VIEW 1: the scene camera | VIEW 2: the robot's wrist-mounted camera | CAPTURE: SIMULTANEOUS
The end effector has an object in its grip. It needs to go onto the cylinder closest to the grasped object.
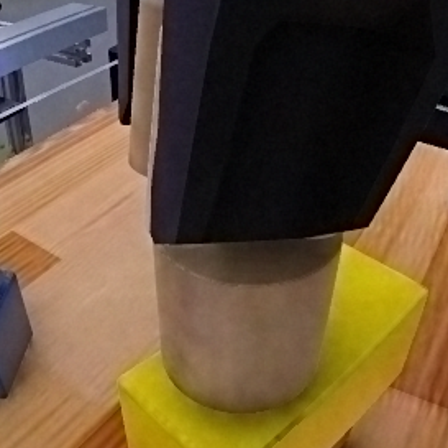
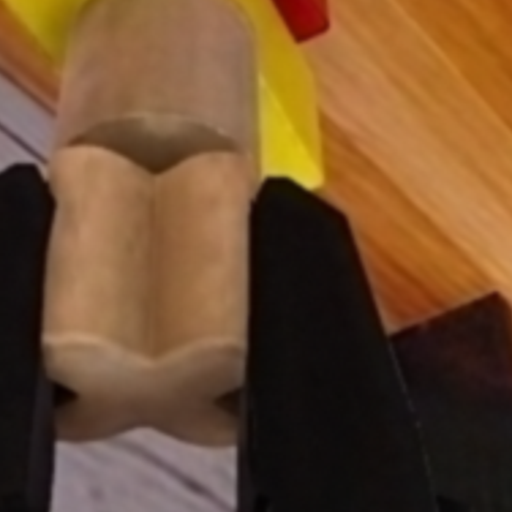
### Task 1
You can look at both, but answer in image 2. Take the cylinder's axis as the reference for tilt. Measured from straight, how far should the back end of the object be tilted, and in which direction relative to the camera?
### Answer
7°, toward the camera

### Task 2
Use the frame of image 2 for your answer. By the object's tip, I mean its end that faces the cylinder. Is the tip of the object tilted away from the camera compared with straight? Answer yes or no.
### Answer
no

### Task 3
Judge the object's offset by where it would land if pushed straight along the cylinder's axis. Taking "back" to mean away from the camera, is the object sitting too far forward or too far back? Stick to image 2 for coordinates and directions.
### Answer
too far forward

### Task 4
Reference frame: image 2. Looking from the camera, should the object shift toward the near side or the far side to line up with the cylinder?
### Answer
Far side

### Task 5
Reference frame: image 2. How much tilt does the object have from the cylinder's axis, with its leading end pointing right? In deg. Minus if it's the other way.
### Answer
-1
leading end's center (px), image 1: [229, 189]
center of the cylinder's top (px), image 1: [248, 219]
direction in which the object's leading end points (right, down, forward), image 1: [-0.11, 0.90, 0.43]
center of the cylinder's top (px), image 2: [154, 191]
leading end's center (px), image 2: [152, 210]
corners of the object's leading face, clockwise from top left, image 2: [45, 143], [265, 151], [246, 269], [53, 262]
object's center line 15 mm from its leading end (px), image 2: [148, 318]
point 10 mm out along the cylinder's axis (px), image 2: [151, 251]
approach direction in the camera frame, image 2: [0.01, -0.65, 0.76]
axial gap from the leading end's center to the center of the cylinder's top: 6 mm
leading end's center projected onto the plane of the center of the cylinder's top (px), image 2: [154, 175]
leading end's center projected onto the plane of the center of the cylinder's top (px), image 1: [228, 223]

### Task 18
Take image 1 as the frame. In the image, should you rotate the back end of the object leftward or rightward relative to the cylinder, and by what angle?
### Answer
Leftward, 7°
